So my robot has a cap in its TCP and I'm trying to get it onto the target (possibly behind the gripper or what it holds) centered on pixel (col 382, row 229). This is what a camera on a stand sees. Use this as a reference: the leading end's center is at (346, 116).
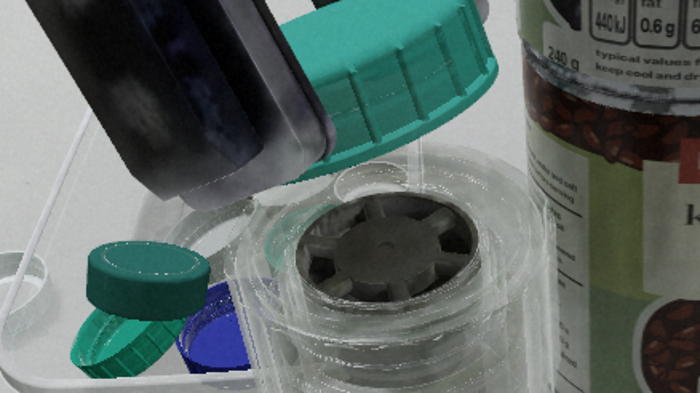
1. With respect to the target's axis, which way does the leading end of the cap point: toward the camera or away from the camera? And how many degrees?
Toward, 14 deg

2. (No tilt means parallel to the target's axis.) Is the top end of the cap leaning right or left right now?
Left

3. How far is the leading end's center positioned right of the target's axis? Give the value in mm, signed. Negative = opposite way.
-2.4

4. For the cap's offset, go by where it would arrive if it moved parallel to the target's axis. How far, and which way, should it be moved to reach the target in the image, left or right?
2.4 mm right

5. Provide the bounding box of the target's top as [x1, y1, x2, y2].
[222, 138, 555, 345]

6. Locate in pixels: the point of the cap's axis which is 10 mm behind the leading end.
(320, 47)

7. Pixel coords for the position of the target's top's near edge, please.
(402, 343)

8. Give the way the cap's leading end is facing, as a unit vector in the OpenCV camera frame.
[0.38, 0.86, 0.33]

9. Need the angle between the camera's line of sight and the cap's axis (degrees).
74 deg

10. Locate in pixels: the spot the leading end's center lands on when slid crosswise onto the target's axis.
(364, 116)

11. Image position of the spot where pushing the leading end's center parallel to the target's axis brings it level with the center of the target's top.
(365, 228)

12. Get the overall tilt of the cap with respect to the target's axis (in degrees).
18 deg
